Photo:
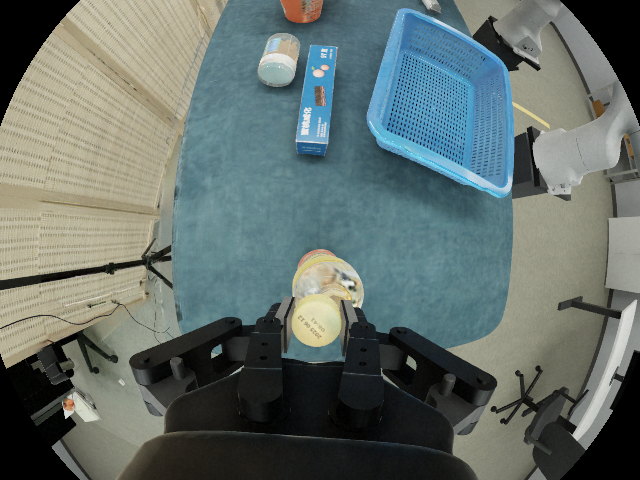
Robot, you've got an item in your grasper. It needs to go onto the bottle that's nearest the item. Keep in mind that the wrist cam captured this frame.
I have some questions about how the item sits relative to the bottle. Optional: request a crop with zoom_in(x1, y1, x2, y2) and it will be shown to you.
zoom_in(260, 230, 390, 360)
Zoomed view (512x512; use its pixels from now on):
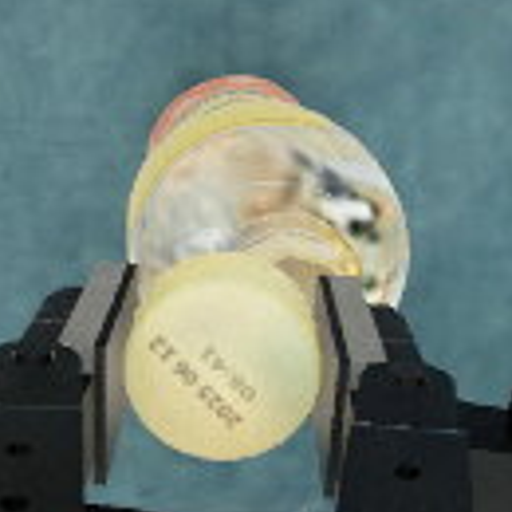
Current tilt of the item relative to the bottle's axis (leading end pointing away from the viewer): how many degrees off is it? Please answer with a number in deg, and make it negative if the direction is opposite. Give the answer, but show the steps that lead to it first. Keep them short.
Leading end at [224, 339]
10 mm back along its center line: [222, 360]
If it were straight, that would be at [226, 360]
The difference has a component of 1.3 px toward the viewer
At about 5.9 px/mm, that's 1.3 / 5.9 = 0.2 mm
Its rear end leans asin(0.2 / 10) = 1° that way, so its leading end points away from the viewer
Answer: 1
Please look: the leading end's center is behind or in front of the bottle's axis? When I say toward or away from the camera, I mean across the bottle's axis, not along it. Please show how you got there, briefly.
Leading end at [224, 339], bottle at [293, 313]
Gap along the axis ≈ 15.9 mm
Pushed straight on, it lands at [220, 311]
Its miss has a component of 19.4 px toward the viewer
Scale that way ≈ 5.11 px/mm
Offset = 19.4 / 5.11 = 3.8 mm
Answer: In front
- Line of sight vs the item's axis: 19°
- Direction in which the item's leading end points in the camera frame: [0.01, 0.00, 1.00]
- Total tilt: 4°
